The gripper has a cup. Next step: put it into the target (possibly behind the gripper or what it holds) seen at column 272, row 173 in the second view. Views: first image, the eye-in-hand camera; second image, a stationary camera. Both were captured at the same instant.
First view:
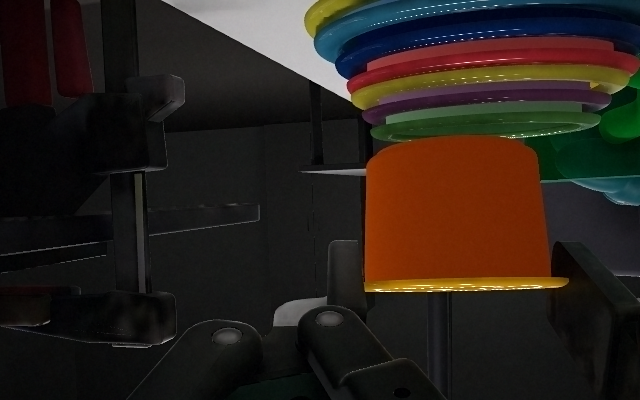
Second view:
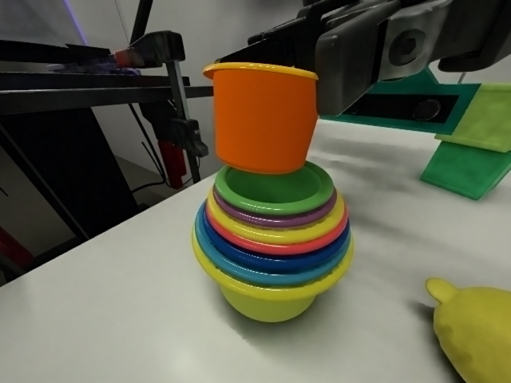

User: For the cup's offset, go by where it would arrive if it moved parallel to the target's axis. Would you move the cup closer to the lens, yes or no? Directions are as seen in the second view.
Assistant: Yes

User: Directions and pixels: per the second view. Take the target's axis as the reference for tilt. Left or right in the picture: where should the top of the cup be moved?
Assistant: Left

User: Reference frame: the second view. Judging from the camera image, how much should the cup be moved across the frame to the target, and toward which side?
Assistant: 6 mm toward the right

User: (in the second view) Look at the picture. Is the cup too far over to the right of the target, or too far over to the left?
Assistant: left

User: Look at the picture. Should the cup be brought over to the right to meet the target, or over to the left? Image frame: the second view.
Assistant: right

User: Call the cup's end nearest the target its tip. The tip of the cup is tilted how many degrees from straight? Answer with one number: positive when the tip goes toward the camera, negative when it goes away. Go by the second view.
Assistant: +7.4°

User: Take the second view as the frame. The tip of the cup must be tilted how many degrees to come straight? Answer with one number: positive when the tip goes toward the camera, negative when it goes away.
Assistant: -7.4°

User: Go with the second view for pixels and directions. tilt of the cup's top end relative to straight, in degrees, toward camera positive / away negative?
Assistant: -7.4°
